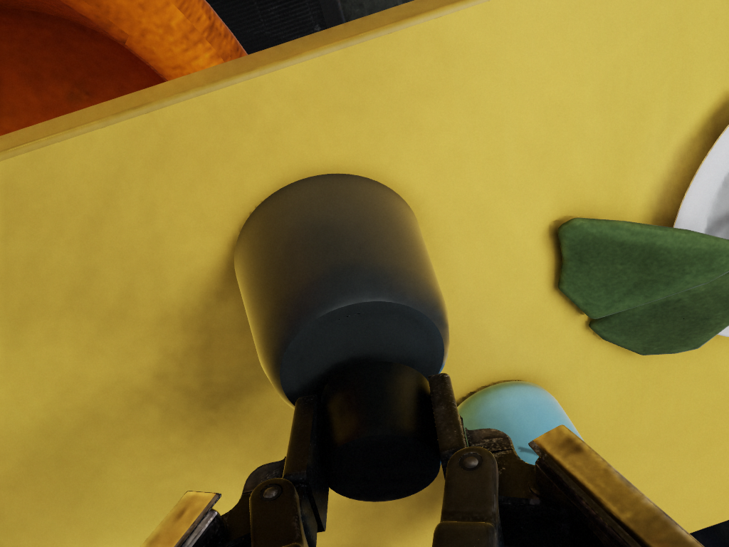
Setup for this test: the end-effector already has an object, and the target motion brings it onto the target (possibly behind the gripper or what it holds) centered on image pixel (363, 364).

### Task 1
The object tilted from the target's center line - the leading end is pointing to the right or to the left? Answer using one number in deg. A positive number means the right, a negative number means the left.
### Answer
9

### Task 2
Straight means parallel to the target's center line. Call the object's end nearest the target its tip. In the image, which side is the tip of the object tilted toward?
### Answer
Right

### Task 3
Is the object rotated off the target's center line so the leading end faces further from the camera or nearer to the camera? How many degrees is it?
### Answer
nearer, 3°

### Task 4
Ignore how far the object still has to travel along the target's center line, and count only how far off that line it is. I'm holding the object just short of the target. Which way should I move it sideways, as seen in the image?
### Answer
Left.

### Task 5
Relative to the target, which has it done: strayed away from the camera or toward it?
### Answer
away

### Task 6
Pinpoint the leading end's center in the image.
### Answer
x=376, y=398

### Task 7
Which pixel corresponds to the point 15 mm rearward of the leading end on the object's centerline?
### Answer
x=379, y=436

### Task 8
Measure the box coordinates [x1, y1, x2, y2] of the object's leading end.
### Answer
[321, 361, 431, 432]

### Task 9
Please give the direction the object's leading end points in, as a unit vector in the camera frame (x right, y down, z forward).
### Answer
[-0.05, -0.62, 0.78]

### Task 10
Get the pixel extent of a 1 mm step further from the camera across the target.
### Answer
2.2

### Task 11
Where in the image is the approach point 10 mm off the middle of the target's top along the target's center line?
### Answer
x=369, y=385

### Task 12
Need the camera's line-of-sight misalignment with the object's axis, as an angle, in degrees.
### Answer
52°

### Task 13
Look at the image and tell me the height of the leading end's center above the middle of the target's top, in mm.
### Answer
6 mm

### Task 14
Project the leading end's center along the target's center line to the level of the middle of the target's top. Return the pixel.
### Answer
x=372, y=385

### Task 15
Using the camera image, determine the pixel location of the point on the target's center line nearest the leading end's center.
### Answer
x=366, y=377

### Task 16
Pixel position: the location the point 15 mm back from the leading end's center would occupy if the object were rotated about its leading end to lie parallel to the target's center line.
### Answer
x=386, y=433
